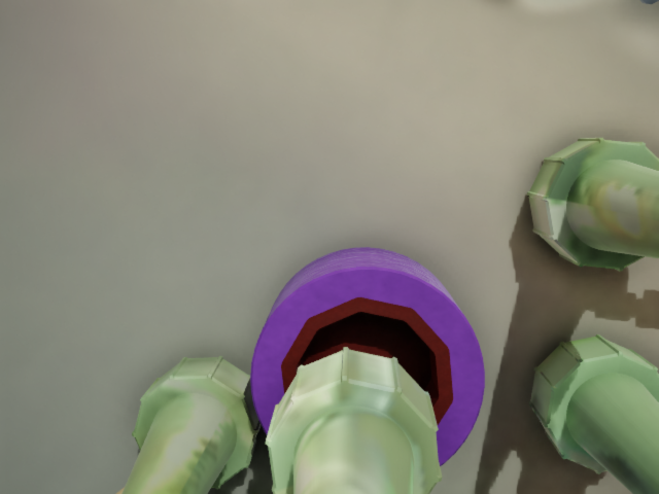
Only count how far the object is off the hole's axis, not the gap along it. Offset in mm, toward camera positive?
-1.3 mm
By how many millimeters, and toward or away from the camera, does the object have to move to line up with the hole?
1.3 mm toward the camera.
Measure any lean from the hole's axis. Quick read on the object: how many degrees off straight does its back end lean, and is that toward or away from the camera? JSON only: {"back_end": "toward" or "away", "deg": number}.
{"back_end": "away", "deg": 2.7}
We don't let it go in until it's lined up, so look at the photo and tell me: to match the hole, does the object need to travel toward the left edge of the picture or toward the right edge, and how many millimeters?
Toward the right edge, 3.3 mm
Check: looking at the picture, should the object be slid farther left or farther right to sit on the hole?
Farther right
